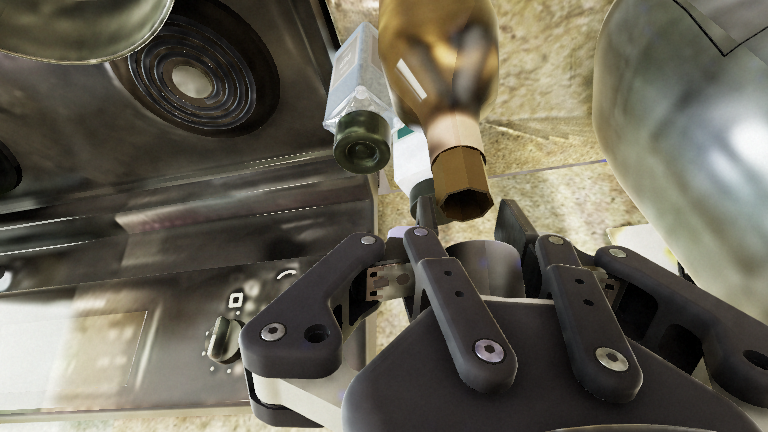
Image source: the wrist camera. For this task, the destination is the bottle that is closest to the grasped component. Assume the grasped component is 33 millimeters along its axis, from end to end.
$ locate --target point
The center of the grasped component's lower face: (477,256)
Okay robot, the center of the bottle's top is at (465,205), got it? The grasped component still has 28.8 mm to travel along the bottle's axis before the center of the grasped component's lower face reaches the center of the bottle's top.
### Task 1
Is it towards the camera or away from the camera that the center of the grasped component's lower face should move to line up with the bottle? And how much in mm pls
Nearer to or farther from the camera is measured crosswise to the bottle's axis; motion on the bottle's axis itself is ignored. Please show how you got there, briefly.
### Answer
Leading end at (477,256), bottle at (465,205)
Gap along the axis ≈ 28.8 mm
Pushed straight on, it lands at (466,199)
Its miss has a component of 5.6 px towards the camera
Scale that way ≈ 1.39 px/mm
Offset = 5.6 / 1.39 = 4.0 mm
Final answer: Away, 4.0 mm

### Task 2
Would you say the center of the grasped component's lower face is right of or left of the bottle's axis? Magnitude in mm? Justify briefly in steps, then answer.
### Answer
Leading end at (477,256), bottle at (465,205)
Gap along the axis ≈ 28.8 mm
Pushed straight on, it lands at (466,199)
Its miss has a component of 2.5 px right
Scale that way ≈ 2.3 px/mm
Offset = 2.5 / 2.3 = 1.1 mm
Final answer: Right, 1.1 mm

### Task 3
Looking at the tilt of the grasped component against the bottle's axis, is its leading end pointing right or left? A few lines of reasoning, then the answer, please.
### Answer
Leading end at (477,256)
10 mm back along its center line: (479,280)
If it were straight, that would be at (481,279)
The difference has a component of 2.5 px left
At about 2.74 px/mm, that's 2.5 / 2.74 = 0.9 mm
Its back end leans asin(0.9 / 10) = 5° that way, so its leading end points right
Final answer: Right

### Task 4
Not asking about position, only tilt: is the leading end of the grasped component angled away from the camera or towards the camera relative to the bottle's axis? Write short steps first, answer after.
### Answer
If it were straight, the grasped component would be seen about 60° from end-on
It's seen about 65° from end-on
Its back end leans 65 - 60 = 5° away from the camera, so its leading end points towards the camera
Final answer: Towards
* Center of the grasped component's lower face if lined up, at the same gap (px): (475,261)
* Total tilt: 7°
